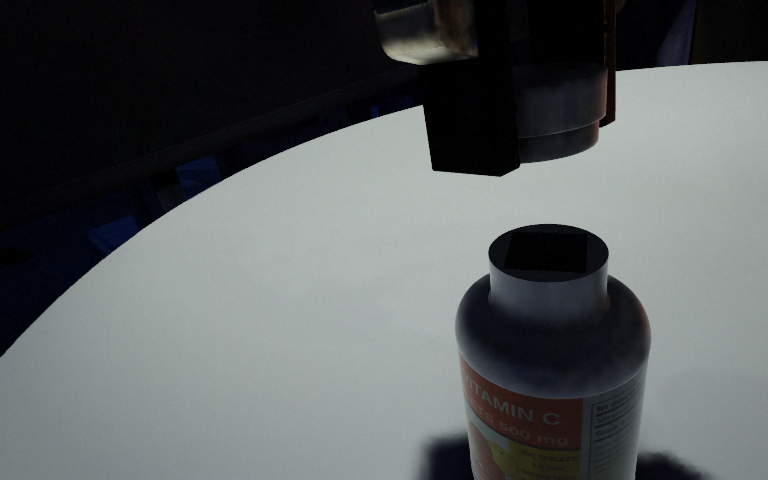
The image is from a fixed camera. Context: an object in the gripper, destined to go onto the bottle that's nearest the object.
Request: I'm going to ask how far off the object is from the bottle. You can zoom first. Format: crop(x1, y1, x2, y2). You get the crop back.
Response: crop(350, 10, 720, 380)
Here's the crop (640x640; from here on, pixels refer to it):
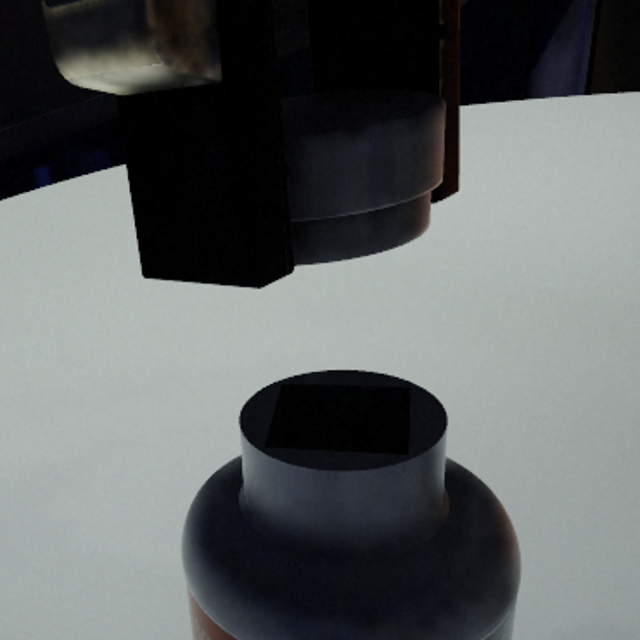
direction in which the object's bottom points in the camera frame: [0.15, 0.90, 0.41]
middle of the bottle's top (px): x=339, y=415
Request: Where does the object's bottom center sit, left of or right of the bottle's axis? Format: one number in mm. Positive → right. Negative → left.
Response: -5.3
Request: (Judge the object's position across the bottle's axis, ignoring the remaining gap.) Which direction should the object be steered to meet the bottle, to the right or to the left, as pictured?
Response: It should be steered to the right.
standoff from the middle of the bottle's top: 30.1 mm
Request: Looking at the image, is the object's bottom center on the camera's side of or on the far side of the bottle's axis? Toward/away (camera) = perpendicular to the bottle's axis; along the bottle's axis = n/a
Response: far side
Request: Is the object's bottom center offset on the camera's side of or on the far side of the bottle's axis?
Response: far side
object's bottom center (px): x=300, y=229
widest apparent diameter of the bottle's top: 207 px
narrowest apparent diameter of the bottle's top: 101 px
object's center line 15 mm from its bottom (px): x=296, y=127
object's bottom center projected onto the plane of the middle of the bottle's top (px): x=305, y=400
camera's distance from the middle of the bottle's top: 14.4 cm
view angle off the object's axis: 75°
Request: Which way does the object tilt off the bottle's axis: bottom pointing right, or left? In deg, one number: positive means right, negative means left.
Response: 0
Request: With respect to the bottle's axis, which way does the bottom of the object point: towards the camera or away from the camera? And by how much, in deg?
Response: towards, 3°
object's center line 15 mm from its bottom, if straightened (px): x=296, y=128
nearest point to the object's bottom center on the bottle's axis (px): x=337, y=237
